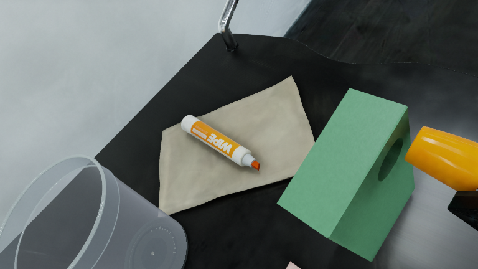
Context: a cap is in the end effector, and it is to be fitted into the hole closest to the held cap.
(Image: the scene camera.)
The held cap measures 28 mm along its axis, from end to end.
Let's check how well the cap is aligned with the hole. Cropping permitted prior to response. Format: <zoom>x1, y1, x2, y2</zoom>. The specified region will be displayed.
<zoom>298, 20, 478, 200</zoom>
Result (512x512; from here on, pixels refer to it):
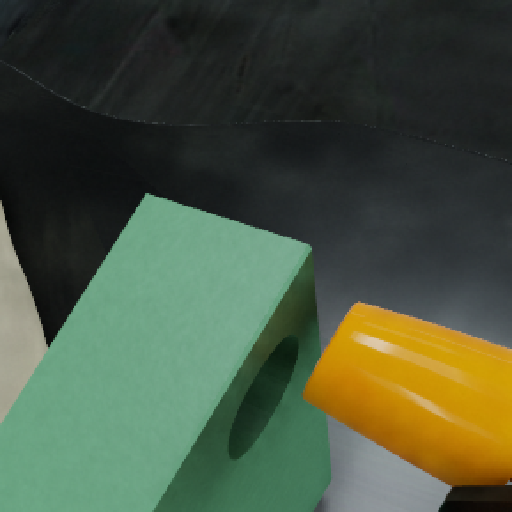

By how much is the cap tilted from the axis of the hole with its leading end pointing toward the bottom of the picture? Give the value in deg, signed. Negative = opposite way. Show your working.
Leading end at (327, 349)
20 mm back along its center line: (493, 423)
If it were straight, that would be at (499, 415)
The difference has a component of 8.6 px toward the bottom of the picture
At about 8.32 px/mm, that's 8.6 / 8.32 = 1.0 mm
Its rear end leans asin(1.0 / 20) = 3° that way, so its leading end points toward the top of the picture
Answer: -3

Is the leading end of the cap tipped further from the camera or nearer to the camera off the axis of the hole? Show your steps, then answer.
If it were straight, the cap would be seen about 79° from end-on
It's seen about 87° from end-on
Its rear end leans 87 - 79 = 8° further from the camera, so its leading end points nearer to the camera
Answer: Nearer

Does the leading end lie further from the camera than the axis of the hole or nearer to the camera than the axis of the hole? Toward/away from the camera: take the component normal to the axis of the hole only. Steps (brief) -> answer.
Leading end at (327, 349), hole at (263, 398)
Gap along the axis ≈ 6.5 mm
Pushed straight in, it lands at (279, 331)
Its miss has a component of 15.6 px nearer to the camera
Scale that way ≈ 1.69 px/mm
Offset = 15.6 / 1.69 = 9.2 mm
Answer: Nearer

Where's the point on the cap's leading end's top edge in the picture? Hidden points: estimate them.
(357, 299)

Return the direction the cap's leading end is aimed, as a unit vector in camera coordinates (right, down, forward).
[-0.74, -0.44, 0.50]
